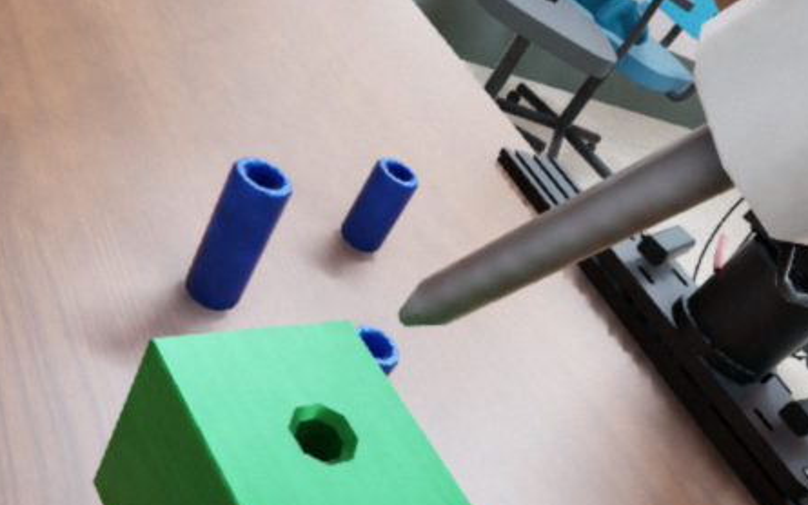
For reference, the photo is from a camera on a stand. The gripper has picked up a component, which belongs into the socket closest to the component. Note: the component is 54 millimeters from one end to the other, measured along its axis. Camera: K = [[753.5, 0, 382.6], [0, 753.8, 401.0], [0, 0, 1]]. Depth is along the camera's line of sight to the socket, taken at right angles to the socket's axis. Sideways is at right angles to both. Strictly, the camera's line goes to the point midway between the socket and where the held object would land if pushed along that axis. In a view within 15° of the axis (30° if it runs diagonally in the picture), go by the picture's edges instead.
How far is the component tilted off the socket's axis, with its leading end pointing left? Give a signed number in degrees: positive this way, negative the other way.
21
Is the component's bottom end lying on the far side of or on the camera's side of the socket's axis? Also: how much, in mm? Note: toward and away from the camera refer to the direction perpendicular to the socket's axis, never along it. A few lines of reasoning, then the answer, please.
Leading end at (403, 318), socket at (323, 433)
Gap along the axis ≈ 19.5 mm
Pushed straight in, it lands at (316, 441)
Its miss has a component of 10.3 px towards the camera
Scale that way ≈ 6.44 px/mm
Offset = 10.3 / 6.44 = 1.6 mm
Answer: 1.6 mm to the camera's side
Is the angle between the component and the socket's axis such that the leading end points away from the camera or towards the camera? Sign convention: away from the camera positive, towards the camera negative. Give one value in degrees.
10
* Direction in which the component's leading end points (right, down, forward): [-0.66, 0.27, 0.70]
